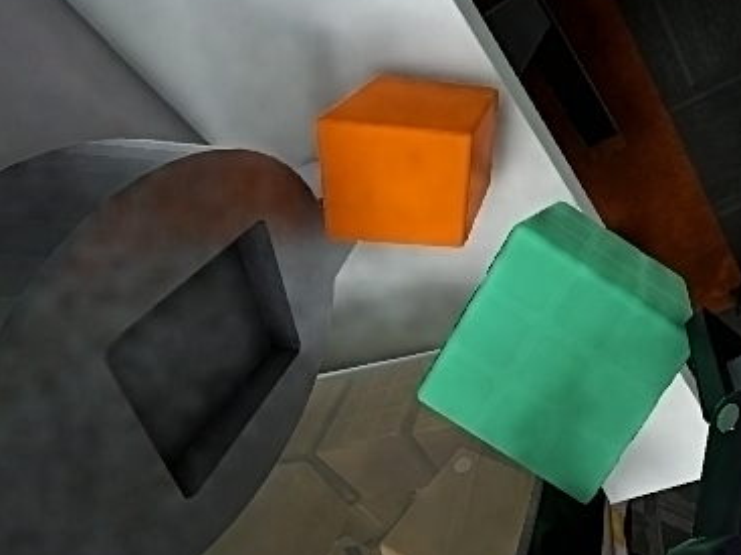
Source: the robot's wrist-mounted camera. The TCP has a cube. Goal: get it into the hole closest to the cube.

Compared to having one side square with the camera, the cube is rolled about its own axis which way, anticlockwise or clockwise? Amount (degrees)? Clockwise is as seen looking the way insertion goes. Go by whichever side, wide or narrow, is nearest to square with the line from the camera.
Anticlockwise, 24.0 degrees
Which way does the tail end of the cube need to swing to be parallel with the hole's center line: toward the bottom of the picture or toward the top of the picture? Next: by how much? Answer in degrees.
Up, 27.0 degrees
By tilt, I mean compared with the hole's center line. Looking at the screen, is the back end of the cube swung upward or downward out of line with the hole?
downward
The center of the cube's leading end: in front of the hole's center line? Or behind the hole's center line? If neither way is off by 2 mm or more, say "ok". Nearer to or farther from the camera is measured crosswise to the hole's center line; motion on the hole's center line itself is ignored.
In front
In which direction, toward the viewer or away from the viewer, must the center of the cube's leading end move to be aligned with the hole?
Away
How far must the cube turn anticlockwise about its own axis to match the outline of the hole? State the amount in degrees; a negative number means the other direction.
20.3
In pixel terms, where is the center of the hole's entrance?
(229, 349)
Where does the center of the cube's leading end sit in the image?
(496, 282)
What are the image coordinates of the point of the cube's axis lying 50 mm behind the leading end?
(625, 364)
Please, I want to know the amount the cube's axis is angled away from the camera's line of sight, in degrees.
82.4 degrees
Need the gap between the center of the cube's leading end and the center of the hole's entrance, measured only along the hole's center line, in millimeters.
82.3 mm
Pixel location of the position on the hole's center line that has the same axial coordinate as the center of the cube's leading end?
(489, 365)
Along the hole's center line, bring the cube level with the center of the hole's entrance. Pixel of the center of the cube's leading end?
(230, 262)
